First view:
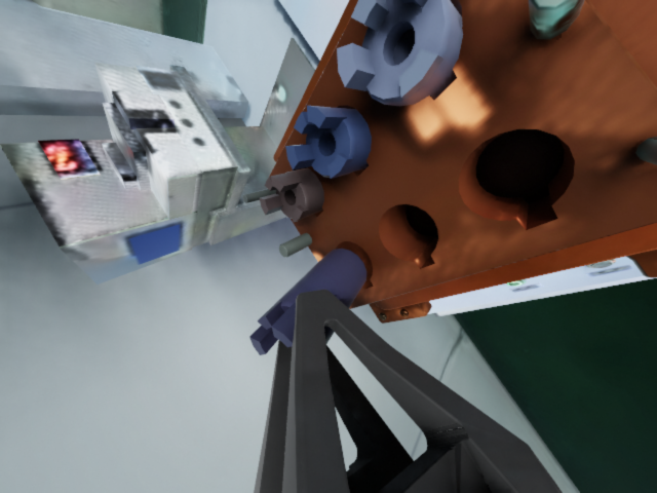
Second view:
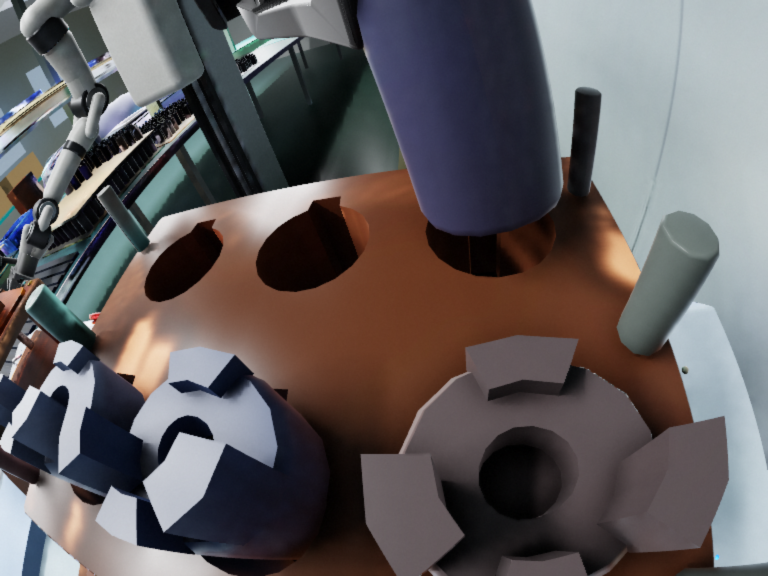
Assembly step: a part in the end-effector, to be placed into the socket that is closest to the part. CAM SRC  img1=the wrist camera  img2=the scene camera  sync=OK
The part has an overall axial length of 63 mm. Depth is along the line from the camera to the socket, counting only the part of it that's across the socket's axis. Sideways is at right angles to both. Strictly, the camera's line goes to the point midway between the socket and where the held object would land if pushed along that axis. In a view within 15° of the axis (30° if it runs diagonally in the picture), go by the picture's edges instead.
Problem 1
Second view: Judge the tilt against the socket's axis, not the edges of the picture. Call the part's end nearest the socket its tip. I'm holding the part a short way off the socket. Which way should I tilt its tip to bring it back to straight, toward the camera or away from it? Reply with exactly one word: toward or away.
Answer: away
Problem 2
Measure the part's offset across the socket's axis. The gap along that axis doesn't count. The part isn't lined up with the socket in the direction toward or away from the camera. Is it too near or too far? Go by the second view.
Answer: Too near
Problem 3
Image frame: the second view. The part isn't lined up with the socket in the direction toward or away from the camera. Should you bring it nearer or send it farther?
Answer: Farther
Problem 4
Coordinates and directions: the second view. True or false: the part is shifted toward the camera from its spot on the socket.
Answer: True
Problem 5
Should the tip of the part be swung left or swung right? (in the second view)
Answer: It should be swung left.
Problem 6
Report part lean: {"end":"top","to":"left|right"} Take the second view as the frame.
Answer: {"end":"top","to":"left"}
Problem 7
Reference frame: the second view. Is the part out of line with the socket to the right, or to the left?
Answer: right
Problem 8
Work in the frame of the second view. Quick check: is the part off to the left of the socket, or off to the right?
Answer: It's off to the right.
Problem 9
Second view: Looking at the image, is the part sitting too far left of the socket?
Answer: No
